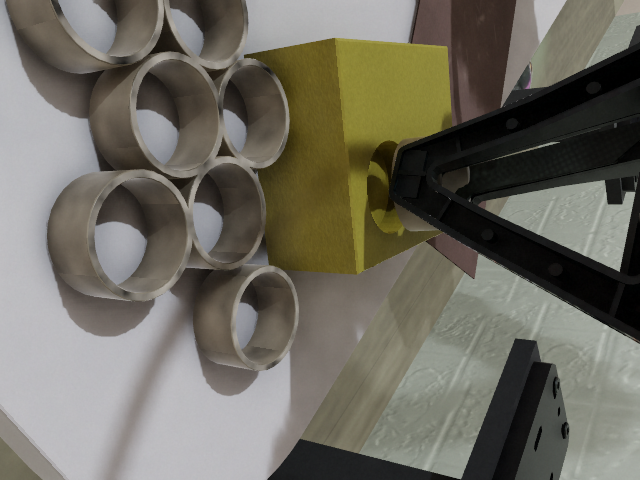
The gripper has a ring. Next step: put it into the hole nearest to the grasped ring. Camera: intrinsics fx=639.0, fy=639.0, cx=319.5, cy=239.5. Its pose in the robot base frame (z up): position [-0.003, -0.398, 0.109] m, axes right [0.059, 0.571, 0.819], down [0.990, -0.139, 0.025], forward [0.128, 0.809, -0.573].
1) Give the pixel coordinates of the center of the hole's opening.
[390, 187]
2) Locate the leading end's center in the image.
[410, 185]
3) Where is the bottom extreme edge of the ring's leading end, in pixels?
[413, 231]
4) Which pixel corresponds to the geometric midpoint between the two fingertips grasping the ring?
[423, 183]
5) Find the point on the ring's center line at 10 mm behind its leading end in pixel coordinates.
[445, 182]
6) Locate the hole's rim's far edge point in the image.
[412, 186]
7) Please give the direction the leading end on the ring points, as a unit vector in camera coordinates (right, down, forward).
[-0.86, 0.03, 0.51]
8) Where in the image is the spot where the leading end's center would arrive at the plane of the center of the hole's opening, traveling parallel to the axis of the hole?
[389, 185]
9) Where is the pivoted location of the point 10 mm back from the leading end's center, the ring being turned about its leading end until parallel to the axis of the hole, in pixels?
[444, 184]
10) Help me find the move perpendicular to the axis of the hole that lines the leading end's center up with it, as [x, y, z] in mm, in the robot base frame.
[0.5, 0.8, 0.0]
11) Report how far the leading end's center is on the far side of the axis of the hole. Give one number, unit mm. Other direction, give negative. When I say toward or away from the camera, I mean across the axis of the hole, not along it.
-0.9
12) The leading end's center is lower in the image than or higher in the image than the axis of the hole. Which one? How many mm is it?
0.5 mm higher
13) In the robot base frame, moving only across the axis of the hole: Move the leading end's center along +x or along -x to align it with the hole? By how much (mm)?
0.5 mm +x
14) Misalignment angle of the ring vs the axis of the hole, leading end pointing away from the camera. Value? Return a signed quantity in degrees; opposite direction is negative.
-5
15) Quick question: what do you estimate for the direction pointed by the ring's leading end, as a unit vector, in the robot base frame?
[0.05, -0.09, -1.00]
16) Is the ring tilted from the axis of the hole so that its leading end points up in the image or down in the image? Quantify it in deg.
3° down
